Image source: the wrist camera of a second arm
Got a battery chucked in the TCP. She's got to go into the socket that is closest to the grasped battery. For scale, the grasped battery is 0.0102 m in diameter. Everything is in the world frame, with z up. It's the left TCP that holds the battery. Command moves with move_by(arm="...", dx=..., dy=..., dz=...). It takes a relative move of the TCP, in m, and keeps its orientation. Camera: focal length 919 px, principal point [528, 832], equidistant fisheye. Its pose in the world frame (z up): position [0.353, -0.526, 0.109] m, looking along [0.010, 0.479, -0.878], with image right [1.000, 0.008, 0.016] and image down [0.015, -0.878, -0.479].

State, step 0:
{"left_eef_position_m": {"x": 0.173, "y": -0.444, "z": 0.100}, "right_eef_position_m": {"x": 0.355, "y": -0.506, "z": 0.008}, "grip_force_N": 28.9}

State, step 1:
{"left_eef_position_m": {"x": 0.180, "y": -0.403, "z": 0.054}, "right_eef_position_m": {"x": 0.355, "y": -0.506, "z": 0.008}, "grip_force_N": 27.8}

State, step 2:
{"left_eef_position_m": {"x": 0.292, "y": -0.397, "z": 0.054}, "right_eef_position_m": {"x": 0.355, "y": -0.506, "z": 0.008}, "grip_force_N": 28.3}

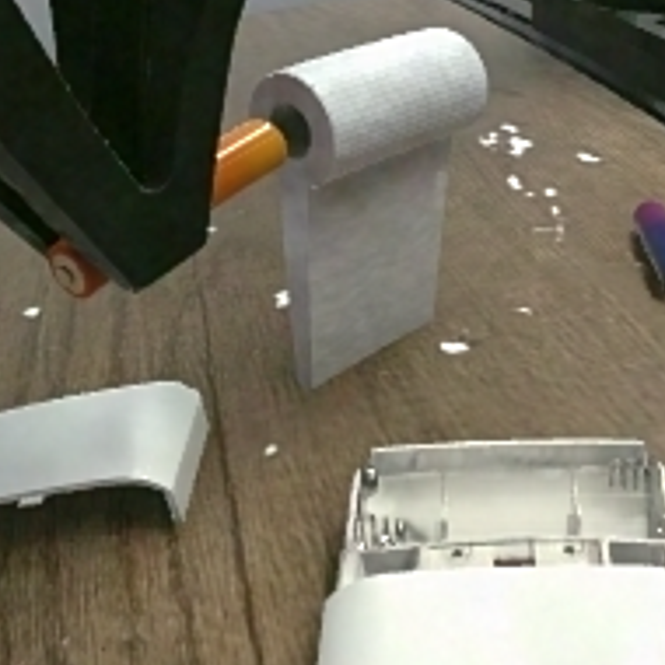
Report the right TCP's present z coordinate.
0.008

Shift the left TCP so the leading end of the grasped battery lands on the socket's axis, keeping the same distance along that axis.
move_by(arm="left", dx=0.000, dy=0.000, dz=0.001)
